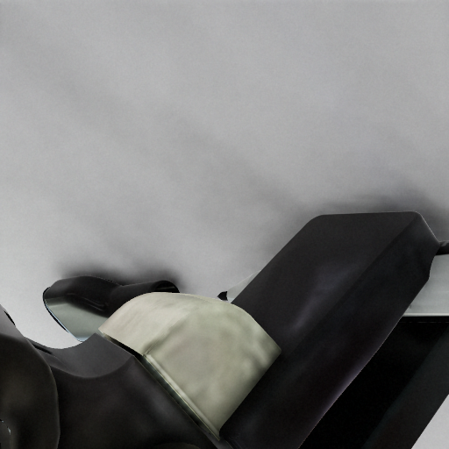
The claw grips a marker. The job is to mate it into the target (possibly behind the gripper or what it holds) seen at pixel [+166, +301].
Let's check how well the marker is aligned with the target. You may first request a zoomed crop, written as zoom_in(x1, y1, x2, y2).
zoom_in(120, 210, 310, 400)
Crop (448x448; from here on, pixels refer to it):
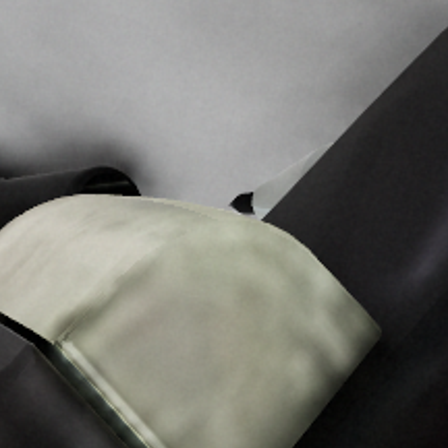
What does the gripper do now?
Tilt the marker's tail end 7.5° farther from the camera, pivoting on its leading end. Move the marker 3 mm farther from the camera. Then guide it straight in.
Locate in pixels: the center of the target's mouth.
(109, 215)
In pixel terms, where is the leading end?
(228, 204)
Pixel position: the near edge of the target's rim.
(75, 218)
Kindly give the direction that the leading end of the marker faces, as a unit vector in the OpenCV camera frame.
[-0.63, 0.15, 0.76]
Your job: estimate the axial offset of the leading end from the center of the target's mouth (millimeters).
20 mm
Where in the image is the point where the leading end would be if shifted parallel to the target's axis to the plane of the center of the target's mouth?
(83, 219)
